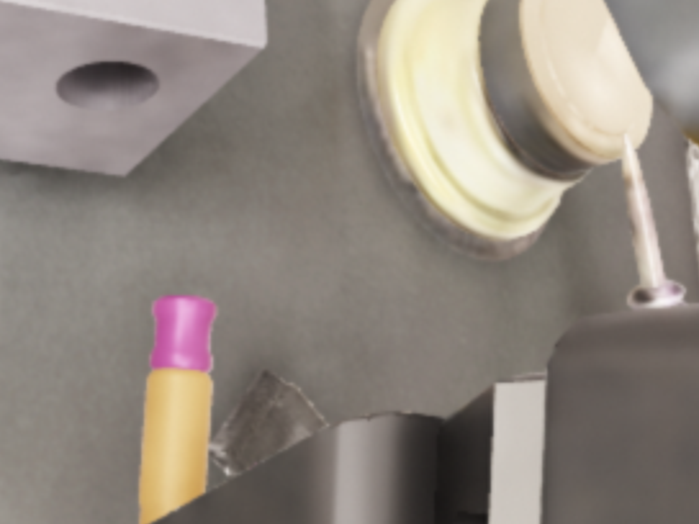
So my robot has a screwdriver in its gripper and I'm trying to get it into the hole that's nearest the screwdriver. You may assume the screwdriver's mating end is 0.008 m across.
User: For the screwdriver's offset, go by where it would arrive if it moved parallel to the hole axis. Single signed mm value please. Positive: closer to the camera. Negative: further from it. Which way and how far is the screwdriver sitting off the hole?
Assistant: 1.7
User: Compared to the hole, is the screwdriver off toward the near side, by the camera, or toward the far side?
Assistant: Toward the near side, 1.7 mm.
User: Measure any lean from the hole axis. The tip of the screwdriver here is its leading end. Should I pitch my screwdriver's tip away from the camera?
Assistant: Yes.
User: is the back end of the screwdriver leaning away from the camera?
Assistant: yes
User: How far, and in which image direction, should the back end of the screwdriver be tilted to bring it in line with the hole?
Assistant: 5° to the right
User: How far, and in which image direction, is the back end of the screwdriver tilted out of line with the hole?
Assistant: 5° to the left
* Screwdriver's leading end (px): [185, 300]
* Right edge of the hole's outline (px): [159, 83]
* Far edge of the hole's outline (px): [109, 110]
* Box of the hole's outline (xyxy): [55, 61, 159, 110]
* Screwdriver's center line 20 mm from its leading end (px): [174, 461]
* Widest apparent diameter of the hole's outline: 104 px
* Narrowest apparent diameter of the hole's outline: 48 px
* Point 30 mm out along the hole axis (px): [111, 306]
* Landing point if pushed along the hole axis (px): [177, 76]
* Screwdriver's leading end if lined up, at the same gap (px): [111, 306]
